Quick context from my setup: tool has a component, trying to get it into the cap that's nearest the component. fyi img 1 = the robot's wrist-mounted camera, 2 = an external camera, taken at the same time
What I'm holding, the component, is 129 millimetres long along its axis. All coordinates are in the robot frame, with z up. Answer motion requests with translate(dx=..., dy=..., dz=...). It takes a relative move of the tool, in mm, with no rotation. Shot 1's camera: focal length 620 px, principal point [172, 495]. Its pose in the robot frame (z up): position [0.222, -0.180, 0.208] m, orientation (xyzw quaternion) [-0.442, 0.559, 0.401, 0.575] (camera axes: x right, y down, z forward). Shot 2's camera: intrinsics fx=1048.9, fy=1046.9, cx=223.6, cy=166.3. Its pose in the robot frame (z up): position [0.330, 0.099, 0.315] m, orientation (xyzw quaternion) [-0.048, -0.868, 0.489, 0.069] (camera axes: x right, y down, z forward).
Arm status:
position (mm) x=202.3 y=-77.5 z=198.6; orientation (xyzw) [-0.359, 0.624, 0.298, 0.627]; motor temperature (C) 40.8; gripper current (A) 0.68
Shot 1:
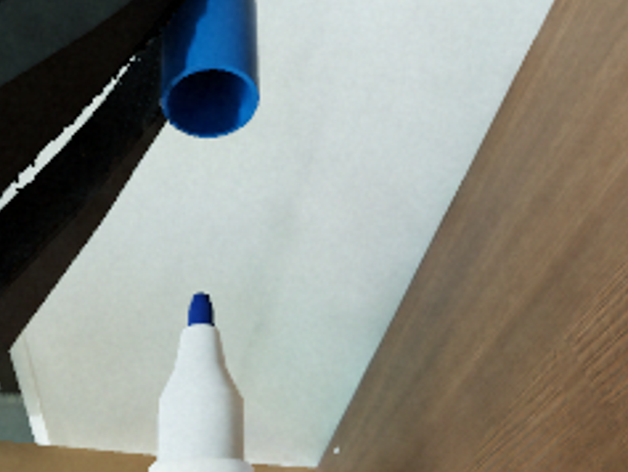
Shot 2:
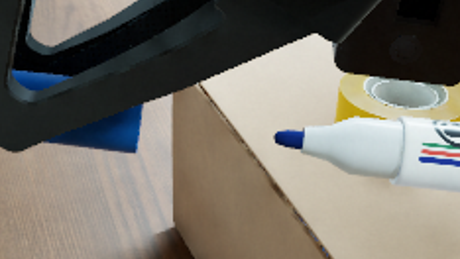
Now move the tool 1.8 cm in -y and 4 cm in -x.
translate(dx=-40.0, dy=-18.0, dz=0.0)
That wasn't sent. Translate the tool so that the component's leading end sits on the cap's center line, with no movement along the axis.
translate(dx=-0.4, dy=-3.3, dz=-1.6)
